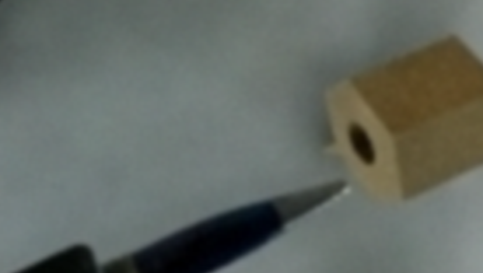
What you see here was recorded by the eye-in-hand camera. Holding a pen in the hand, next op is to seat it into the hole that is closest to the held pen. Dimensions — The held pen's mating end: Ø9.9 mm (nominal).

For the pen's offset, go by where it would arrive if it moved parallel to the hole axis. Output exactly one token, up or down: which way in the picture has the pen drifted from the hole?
down
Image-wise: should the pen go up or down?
Up
